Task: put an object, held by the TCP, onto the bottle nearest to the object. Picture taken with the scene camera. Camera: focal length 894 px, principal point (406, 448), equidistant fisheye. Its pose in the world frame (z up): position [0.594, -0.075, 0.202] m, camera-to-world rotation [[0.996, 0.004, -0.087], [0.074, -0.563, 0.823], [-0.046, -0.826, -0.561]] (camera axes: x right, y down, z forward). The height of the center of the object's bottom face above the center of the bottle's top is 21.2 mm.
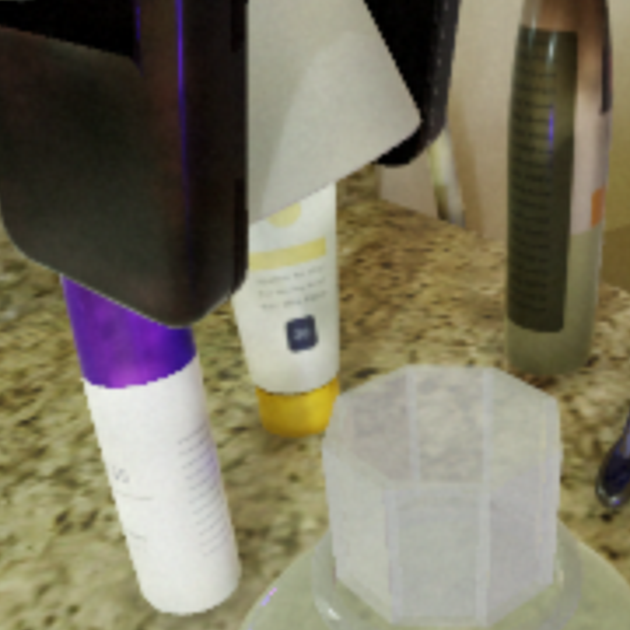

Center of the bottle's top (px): (443, 421)
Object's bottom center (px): (272, 188)
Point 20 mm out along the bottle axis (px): (436, 212)
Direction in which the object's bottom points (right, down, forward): [0.40, 0.80, 0.44]
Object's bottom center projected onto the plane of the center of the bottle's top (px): (297, 399)

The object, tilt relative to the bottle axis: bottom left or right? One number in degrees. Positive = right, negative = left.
21

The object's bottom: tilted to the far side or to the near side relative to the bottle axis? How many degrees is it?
Near side, 7°

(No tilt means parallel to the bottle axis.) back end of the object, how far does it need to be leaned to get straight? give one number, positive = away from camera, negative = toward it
-7°

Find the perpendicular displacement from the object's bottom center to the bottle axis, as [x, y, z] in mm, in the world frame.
[14.2, -4.0, 0.0]

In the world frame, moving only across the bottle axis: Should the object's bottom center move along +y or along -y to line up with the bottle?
-y

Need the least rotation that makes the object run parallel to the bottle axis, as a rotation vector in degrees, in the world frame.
[4, 22, 0]

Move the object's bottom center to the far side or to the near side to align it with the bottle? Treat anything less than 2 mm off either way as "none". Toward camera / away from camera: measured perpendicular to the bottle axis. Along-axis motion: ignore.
Near side

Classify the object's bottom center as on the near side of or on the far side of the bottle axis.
Far side
